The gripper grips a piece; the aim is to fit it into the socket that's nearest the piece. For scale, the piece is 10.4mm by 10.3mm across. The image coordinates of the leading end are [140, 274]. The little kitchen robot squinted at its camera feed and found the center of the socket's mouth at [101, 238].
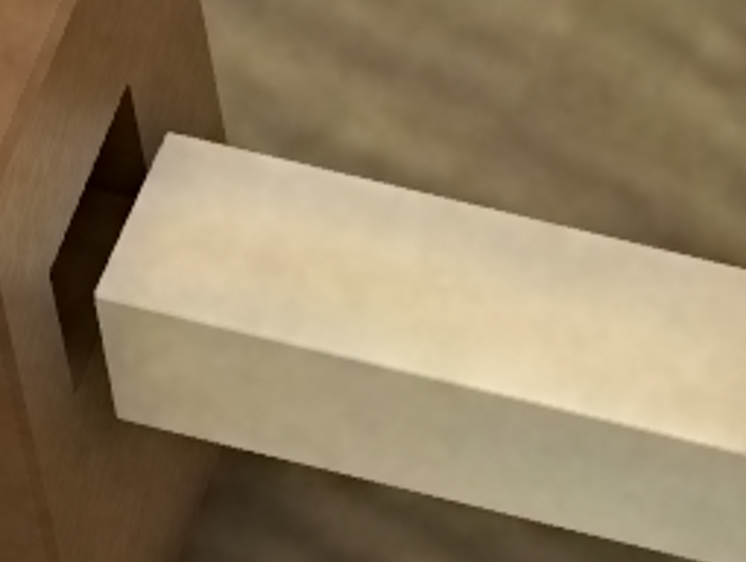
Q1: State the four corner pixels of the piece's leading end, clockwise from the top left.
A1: [166, 128], [188, 255], [114, 420], [91, 294]
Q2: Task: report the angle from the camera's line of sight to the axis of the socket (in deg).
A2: 75
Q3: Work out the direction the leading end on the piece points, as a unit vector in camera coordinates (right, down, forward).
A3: [-0.94, -0.22, 0.26]
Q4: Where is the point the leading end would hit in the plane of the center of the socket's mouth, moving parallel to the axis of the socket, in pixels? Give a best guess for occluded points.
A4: [114, 268]
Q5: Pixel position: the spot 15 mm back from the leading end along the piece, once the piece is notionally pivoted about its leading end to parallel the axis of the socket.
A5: [434, 348]
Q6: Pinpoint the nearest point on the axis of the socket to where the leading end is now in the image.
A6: [128, 245]
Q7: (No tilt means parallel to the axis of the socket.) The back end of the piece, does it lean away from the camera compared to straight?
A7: No
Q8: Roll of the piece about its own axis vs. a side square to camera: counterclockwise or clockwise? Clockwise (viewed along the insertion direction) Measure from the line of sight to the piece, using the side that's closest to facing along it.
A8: Clockwise
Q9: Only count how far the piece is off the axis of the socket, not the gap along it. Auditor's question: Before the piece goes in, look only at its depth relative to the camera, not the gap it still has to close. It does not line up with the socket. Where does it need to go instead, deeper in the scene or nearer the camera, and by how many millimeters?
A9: Nearer the camera, 4 mm
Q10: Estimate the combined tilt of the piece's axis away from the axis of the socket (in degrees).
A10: 2
